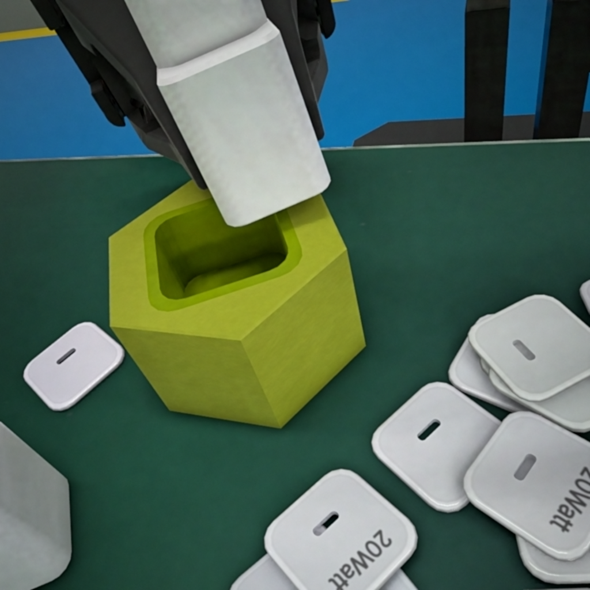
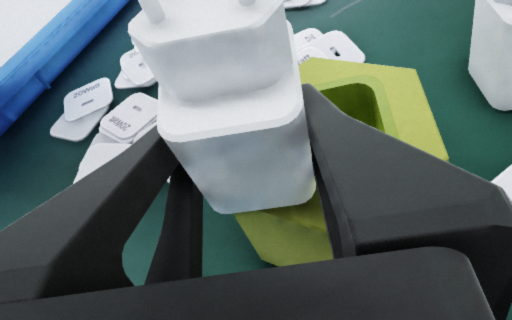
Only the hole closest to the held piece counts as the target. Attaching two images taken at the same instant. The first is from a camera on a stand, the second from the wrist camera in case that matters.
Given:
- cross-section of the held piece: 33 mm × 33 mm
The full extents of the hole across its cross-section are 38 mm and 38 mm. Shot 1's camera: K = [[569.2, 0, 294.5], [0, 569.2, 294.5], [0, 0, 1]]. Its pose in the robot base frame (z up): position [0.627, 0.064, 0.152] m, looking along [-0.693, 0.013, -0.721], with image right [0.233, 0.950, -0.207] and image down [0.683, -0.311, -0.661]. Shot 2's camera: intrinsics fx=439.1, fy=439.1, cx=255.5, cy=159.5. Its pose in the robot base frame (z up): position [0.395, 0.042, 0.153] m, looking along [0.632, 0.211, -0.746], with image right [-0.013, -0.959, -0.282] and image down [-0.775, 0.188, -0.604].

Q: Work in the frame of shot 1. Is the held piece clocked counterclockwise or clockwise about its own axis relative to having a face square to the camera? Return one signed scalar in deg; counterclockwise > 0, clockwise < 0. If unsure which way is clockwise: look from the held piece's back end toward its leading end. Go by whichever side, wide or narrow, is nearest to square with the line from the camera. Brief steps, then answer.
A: Across its leading end, its midline runs from [223, 208] to [322, 166]
Square to the camera, that would run from [223, 208] to [322, 166]
So it's rolled about 0°
So: 0

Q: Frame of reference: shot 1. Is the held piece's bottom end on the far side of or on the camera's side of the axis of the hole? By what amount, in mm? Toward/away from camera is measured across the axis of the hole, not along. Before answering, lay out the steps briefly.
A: Shot 1: leading end at [272, 187], hole at [217, 241]
Shot 2: leading end at [259, 161], hole at [322, 130]
Let g be the gap along the axis, d the offset away from shot 1's camera, and s the offset to the right in shot 1
s ≈ 21.0 mm
In shot 1 it looks 9.0 mm out along the axis: 0.78 g + 0.62 d - 0.05 s = 9.0
In shot 2 it looks -4.6 mm out along the axis: 0.68 g - 0.74 d + 0.03 s = -4.6
Solving: g = 4.2 mm, d = 10.9 mm
So: far side, 10.9 mm

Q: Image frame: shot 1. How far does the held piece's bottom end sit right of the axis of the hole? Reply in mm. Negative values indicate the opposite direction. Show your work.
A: Leading end at [272, 187], hole at [217, 241]
Gap along the axis ≈ 4.1 mm
Pushed straight in, it lands at [275, 198]
Its miss has a component of 68.9 px right
Scale that way ≈ 3.28 px/mm
Offset = 68.9 / 3.28 = 21.0 mm
So: 21.0

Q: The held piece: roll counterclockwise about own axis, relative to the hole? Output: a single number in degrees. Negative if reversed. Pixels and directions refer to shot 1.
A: 1

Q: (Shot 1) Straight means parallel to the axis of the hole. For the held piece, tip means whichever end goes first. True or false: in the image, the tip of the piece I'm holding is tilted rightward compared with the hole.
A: True

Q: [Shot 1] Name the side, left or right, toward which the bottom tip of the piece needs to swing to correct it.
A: left

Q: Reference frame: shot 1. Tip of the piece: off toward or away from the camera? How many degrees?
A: Toward, 10°

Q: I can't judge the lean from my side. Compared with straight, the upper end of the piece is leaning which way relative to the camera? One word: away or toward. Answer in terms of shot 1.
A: away

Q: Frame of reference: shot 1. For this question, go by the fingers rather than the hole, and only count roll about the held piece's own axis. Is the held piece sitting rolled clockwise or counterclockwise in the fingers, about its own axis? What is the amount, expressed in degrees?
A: clockwise, 1°
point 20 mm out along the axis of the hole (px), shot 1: [195, 188]
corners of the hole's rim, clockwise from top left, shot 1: [153, 223], [266, 186], [293, 262], [161, 306]
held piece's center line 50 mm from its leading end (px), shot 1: [202, 21]
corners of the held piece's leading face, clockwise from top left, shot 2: [208, 126], [305, 110], [318, 202], [209, 217]
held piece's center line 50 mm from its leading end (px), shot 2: [218, 53]
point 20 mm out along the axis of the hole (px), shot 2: [311, 85]
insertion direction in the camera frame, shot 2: [0.28, 0.60, 0.75]
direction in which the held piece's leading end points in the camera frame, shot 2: [0.18, 0.47, 0.86]
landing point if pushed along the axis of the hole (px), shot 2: [263, 169]
